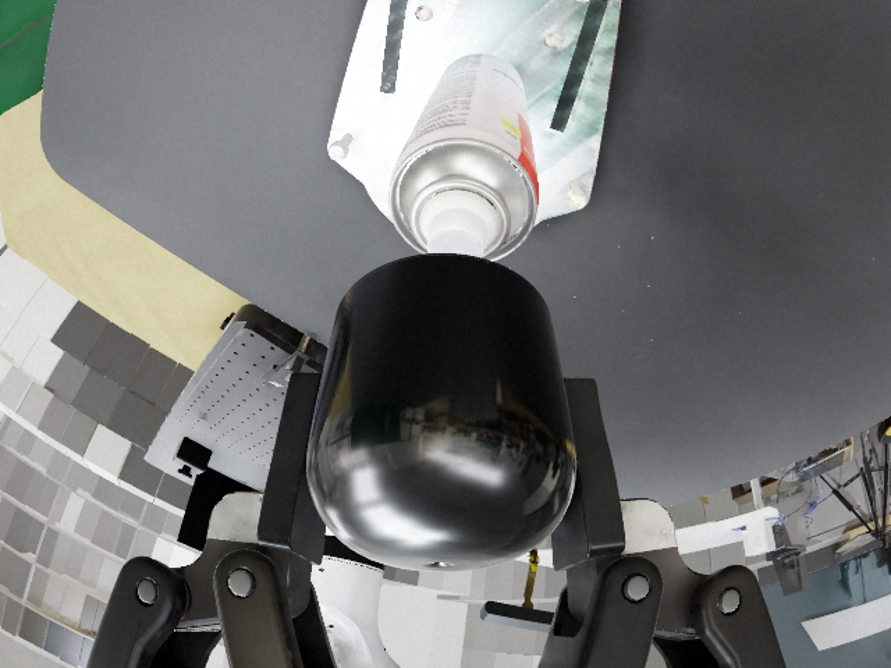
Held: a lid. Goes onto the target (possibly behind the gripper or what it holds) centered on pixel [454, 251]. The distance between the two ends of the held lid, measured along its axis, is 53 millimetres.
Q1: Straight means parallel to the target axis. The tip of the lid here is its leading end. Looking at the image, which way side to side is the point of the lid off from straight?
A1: Left
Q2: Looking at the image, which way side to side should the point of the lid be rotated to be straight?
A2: Right
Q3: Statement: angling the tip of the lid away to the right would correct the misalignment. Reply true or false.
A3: true
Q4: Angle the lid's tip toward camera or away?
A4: toward
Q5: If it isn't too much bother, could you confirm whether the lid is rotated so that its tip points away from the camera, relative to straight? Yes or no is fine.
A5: Yes
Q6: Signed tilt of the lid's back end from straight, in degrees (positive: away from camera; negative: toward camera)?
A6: -2°
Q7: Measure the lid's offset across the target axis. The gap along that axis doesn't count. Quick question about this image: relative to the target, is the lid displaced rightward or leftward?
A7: It's displaced rightward.
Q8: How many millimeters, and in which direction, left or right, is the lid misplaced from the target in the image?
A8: 0.6 mm, right
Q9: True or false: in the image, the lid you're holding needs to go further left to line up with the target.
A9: True
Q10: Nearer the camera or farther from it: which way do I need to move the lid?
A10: Nearer the camera.
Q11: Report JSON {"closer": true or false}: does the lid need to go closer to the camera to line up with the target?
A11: {"closer": true}
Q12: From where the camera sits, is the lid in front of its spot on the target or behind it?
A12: behind
